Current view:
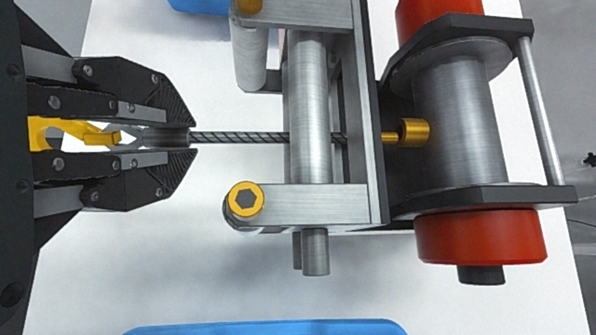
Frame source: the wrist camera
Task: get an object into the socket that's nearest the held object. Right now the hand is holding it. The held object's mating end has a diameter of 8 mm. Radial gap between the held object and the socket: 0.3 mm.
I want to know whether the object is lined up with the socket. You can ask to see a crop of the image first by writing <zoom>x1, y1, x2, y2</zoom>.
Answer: <zoom>350, 90, 450, 190</zoom>
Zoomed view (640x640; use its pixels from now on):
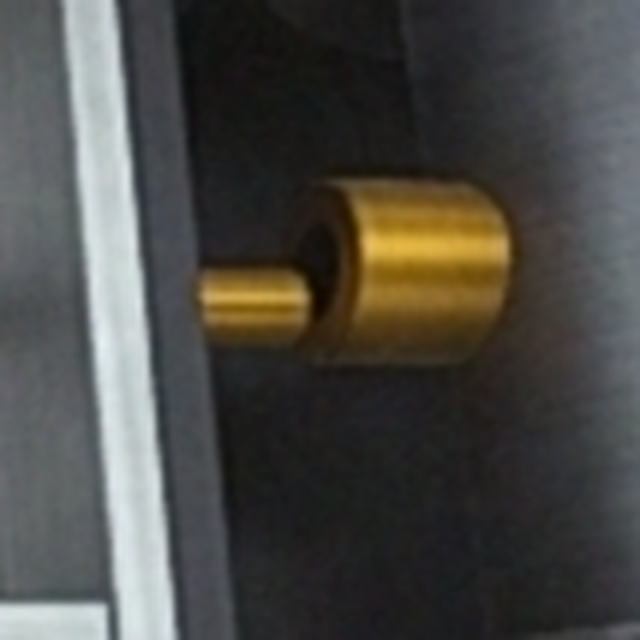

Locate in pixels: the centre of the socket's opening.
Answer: [317, 271]

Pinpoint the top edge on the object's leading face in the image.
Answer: [297, 270]

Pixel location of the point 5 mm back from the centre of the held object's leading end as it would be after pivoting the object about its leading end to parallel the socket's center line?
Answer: [253, 306]

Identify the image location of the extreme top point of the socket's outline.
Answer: [320, 228]

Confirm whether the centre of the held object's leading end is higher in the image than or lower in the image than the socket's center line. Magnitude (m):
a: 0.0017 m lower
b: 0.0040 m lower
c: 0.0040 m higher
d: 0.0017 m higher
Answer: b

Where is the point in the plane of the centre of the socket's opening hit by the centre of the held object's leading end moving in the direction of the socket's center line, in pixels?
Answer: [315, 307]

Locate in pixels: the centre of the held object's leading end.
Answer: [296, 307]

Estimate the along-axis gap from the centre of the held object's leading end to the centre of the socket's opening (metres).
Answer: 0.0023

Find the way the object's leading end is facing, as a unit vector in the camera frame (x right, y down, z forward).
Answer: [0.99, -0.01, 0.15]

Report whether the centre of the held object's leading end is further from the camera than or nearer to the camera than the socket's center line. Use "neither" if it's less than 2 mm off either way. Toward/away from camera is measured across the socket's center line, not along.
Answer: neither

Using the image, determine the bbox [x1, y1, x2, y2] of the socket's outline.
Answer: [298, 228, 337, 314]
